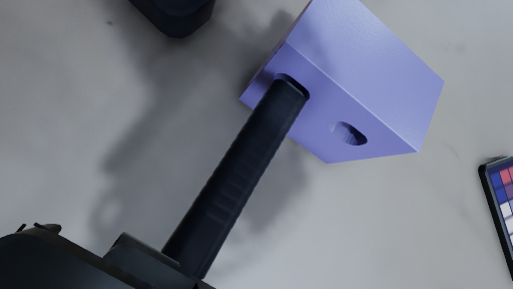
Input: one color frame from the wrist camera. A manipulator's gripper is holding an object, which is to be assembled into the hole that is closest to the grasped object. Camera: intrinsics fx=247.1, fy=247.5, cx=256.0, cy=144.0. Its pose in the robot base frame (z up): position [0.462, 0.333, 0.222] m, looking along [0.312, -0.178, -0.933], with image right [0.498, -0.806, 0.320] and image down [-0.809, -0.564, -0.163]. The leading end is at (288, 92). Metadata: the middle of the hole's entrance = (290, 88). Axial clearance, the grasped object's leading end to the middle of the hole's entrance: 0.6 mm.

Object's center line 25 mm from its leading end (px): (272, 118)
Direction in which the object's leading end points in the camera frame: [0.50, -0.80, 0.33]
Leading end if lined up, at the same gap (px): (290, 89)
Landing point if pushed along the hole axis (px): (289, 91)

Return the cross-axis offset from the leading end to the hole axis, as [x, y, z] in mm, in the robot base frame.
[0.0, 0.8, 3.4]

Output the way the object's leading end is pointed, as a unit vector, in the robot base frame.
[1.00, 0.00, -0.02]

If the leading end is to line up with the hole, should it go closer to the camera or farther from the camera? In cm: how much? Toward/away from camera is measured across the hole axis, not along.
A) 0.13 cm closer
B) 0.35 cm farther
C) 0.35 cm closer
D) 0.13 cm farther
C

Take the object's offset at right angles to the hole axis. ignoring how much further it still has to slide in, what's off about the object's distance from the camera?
it's too far

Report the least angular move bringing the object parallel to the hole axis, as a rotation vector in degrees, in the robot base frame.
[0, -1, 0]

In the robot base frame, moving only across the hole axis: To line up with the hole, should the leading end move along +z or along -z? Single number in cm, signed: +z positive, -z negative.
+0.34
